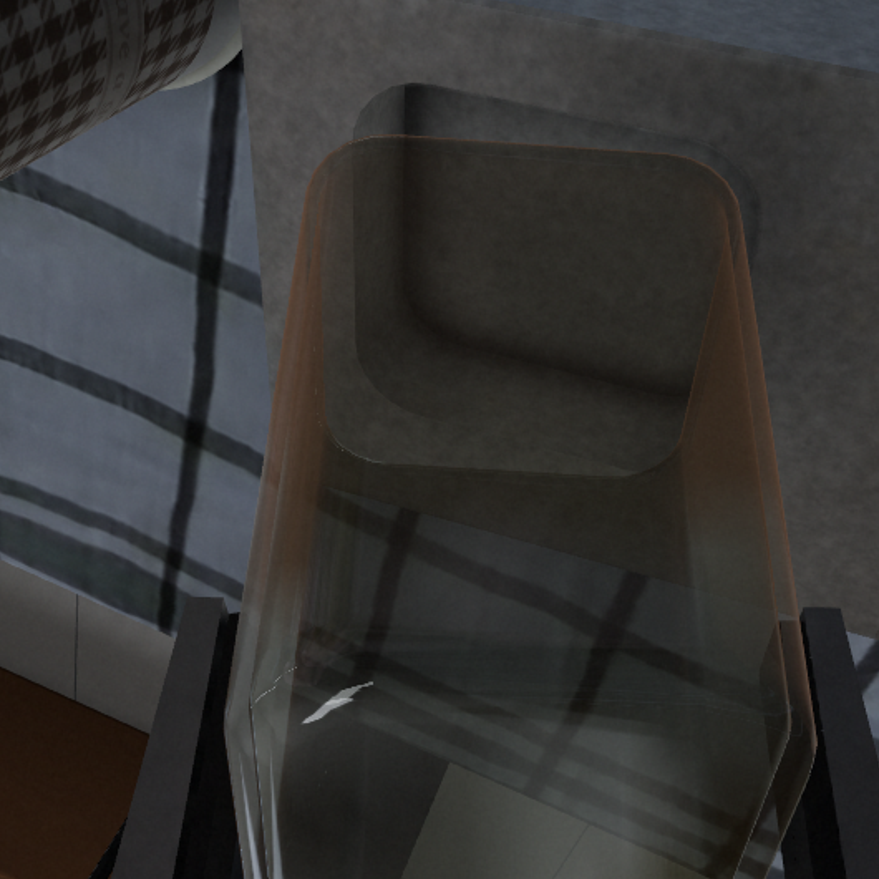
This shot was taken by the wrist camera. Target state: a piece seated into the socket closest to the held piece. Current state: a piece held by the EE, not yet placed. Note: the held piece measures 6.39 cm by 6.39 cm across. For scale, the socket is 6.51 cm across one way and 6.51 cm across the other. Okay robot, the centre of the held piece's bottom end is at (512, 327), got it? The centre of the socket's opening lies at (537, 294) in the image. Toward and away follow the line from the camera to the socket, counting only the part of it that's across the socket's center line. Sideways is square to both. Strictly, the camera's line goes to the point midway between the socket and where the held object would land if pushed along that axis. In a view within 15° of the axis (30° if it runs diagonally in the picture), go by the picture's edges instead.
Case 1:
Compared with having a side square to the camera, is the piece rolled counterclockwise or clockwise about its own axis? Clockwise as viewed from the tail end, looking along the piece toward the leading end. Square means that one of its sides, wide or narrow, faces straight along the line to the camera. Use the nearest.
clockwise
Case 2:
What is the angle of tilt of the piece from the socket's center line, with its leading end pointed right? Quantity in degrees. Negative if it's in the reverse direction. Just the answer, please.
-16.2
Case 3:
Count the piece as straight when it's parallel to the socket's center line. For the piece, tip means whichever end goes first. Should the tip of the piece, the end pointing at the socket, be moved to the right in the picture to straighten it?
Yes
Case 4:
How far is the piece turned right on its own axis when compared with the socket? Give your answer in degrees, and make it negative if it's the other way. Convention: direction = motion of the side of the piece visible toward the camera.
+0.4
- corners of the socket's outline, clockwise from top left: (350, 67), (777, 155), (697, 488), (356, 399)
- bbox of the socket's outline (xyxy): [350, 67, 777, 488]
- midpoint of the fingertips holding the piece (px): (511, 640)
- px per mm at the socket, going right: 6.1
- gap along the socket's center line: 0.012 m
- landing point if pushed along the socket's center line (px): (534, 288)
